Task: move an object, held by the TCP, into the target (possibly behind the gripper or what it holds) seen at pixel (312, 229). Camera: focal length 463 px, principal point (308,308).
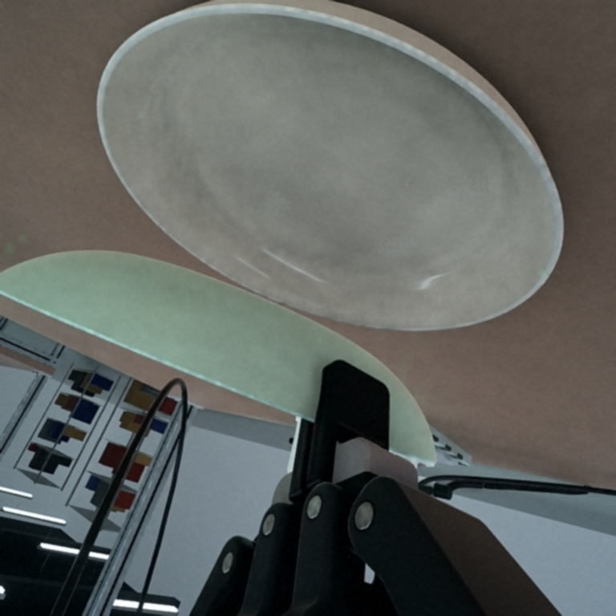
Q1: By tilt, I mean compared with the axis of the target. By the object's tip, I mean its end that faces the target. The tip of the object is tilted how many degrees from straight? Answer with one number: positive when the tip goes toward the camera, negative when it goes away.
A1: +12°
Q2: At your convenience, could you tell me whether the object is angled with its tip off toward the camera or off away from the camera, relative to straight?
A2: Toward
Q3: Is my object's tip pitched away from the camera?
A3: No.
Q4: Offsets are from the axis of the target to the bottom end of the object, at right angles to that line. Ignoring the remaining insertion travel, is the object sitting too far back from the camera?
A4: Yes.
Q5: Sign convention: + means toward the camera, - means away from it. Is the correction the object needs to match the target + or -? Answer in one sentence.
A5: The correction is +.
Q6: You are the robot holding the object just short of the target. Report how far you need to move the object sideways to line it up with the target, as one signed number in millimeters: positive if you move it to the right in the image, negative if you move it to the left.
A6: +11.8 mm
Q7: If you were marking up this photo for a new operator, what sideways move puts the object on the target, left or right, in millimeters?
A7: Right, 11.8 mm
